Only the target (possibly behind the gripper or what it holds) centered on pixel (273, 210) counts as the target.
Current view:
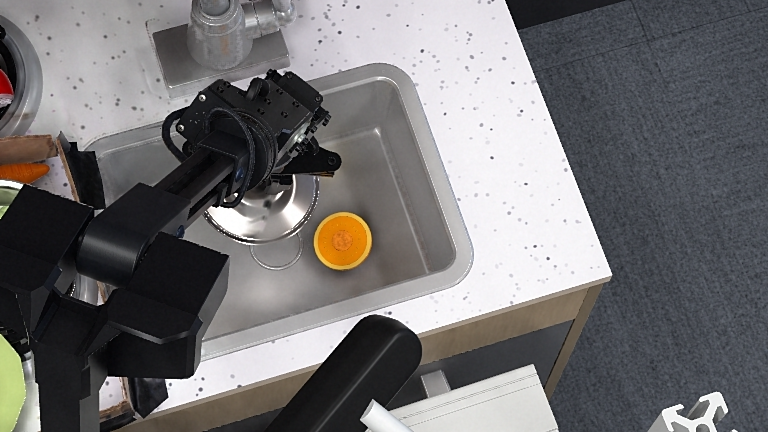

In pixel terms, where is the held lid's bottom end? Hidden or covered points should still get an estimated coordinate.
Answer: (256, 184)
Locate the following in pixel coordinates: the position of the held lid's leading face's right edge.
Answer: (313, 182)
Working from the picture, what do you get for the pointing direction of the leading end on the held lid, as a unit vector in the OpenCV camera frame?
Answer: [-0.15, 0.29, 0.94]
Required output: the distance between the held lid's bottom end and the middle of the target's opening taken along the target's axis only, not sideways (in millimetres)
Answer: 7.0
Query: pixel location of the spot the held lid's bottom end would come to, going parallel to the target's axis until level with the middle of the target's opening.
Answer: (256, 188)
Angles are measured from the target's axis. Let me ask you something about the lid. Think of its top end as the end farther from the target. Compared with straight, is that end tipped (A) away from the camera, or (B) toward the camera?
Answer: B
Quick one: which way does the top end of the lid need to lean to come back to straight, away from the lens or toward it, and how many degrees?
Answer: Away from the lens, 5°
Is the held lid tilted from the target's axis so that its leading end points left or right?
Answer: left
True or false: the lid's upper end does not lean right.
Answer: false
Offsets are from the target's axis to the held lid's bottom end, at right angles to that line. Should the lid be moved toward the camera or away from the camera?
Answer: toward the camera
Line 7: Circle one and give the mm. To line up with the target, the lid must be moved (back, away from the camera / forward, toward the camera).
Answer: Forward, toward the camera, 17.1 mm
